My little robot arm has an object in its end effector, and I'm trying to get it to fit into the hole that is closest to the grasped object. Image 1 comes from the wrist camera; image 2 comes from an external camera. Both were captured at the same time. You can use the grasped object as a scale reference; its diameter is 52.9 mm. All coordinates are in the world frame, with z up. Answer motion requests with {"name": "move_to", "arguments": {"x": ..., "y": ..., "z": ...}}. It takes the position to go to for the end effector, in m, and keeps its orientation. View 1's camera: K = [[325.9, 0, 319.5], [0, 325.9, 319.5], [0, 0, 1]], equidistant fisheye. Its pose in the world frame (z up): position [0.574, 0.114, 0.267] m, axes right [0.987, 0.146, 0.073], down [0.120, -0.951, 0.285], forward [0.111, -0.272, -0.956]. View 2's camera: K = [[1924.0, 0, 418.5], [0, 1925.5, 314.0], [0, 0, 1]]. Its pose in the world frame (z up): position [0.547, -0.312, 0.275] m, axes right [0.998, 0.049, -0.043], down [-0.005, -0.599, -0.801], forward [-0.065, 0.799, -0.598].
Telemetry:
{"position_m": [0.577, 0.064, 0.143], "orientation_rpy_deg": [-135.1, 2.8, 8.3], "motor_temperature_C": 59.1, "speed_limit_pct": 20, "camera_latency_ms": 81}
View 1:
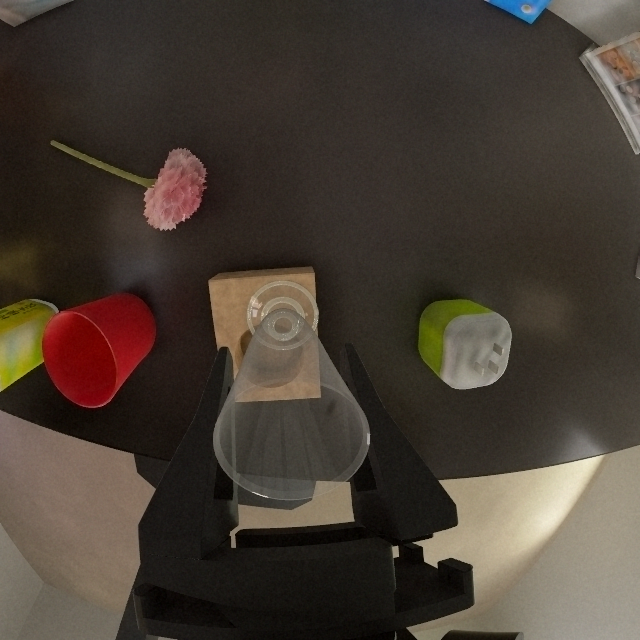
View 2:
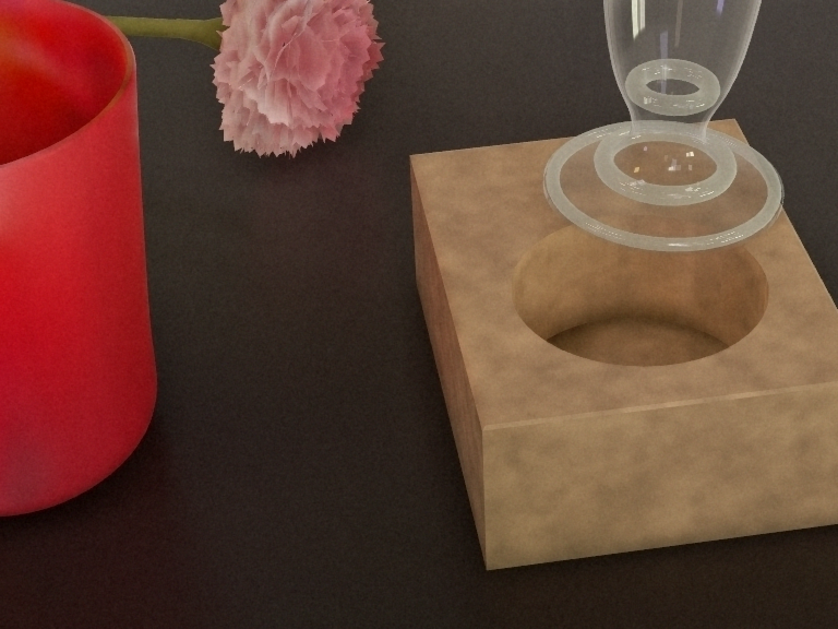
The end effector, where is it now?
[0.577, 0.064, 0.143]
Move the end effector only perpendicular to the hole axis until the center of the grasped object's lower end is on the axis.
{"name": "move_to", "arguments": {"x": 0.570, "y": 0.030, "z": 0.143}}
